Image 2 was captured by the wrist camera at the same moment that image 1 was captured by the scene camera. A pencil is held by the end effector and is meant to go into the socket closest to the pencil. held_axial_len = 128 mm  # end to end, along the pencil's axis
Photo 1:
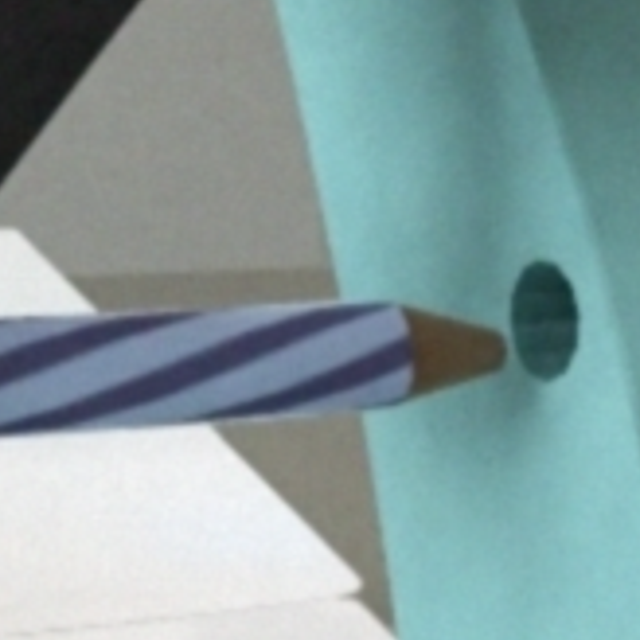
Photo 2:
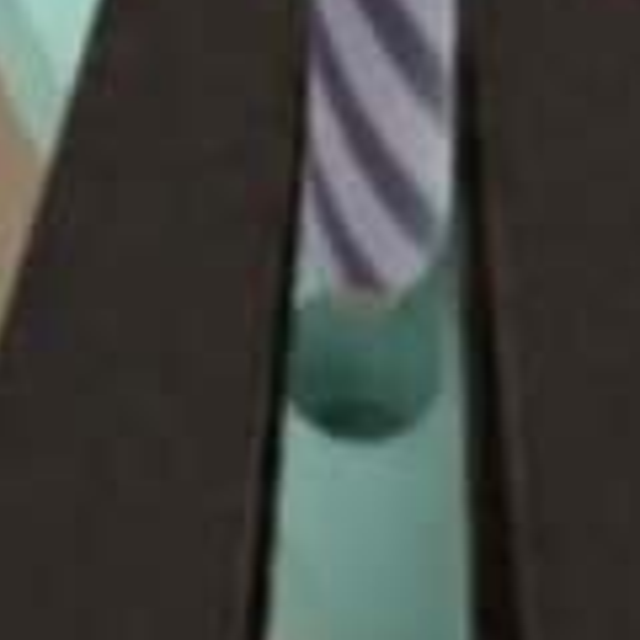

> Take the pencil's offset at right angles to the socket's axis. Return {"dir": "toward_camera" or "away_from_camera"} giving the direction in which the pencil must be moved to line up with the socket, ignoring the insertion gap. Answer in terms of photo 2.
{"dir": "toward_camera"}

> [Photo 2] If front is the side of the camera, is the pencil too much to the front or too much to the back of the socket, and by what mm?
Too much to the back, 1.9 mm.
